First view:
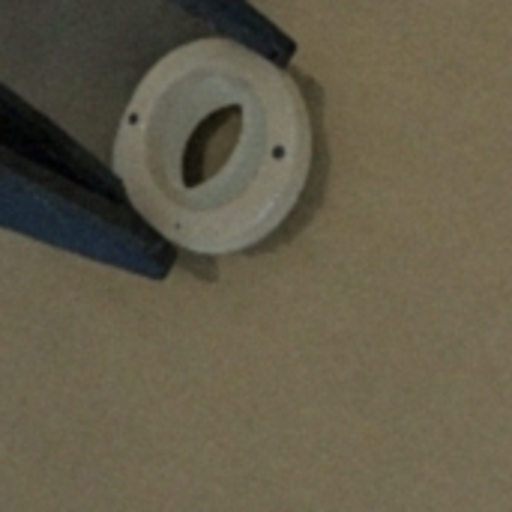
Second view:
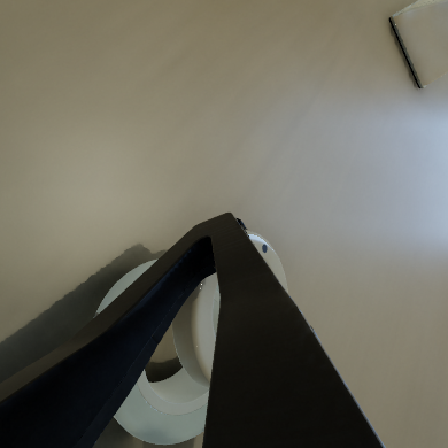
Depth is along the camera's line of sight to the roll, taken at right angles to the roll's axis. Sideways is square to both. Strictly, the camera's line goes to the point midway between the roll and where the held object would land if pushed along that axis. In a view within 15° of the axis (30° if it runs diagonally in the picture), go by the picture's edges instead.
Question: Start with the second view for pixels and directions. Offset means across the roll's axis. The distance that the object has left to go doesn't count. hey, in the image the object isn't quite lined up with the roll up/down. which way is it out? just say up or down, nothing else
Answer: up
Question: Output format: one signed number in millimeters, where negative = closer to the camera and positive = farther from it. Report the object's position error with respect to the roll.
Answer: 4
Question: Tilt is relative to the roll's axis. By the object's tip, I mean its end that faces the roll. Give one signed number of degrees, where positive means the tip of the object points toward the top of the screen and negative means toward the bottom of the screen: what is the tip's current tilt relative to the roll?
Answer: -4
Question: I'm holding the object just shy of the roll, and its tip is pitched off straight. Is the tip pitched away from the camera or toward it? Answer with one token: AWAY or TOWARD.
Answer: TOWARD
